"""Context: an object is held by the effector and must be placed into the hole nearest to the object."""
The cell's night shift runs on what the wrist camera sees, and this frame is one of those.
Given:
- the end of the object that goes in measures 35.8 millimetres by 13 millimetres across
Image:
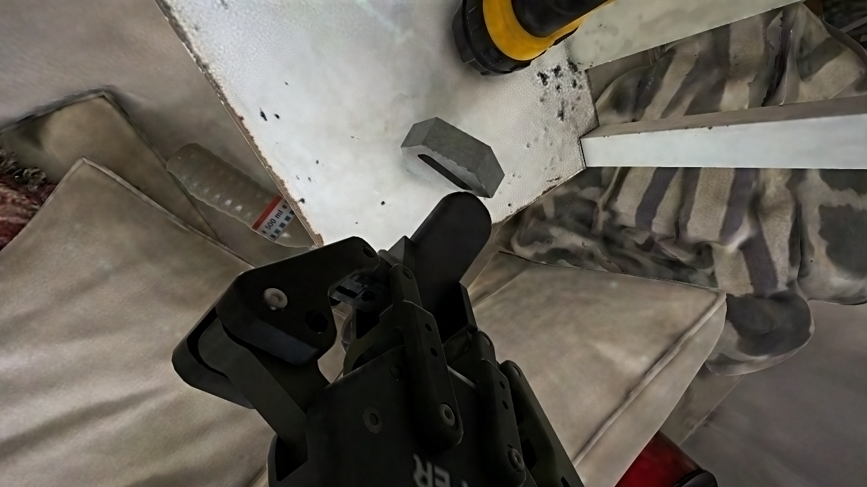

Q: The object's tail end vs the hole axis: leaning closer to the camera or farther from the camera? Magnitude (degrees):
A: 14 deg closer
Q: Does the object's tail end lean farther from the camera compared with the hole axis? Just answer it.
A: No
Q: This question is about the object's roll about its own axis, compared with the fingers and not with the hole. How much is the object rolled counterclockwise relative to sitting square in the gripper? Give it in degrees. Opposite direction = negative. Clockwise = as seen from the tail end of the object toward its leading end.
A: -3
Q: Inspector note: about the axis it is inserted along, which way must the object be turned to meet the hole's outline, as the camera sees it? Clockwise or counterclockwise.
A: clockwise
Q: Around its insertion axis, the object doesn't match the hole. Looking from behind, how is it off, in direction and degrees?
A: Counter-clockwise by 4°
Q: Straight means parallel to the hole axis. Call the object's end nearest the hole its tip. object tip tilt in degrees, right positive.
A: 8
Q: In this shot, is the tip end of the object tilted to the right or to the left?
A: It's tilted to the right.
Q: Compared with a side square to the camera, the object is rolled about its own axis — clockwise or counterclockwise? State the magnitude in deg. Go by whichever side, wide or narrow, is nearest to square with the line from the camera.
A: 26 deg clockwise
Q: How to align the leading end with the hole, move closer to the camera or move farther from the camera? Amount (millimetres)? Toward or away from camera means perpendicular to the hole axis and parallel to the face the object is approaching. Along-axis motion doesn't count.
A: Unclear from this view: probably between 4.0 mm closer and 7.0 mm farther. A closer look or another angle would help.
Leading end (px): (478, 202)
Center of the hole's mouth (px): (445, 173)
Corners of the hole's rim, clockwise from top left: (414, 154), (426, 153), (475, 191), (461, 189)
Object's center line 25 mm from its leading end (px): (455, 233)
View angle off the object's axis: 63 deg
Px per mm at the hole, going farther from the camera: 0.4
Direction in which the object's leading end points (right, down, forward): [0.59, -0.76, 0.27]
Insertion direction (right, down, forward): [0.49, -0.87, 0.03]
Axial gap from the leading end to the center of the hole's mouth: 6.2 mm
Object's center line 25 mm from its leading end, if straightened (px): (458, 238)
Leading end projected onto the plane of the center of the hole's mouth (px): (483, 193)
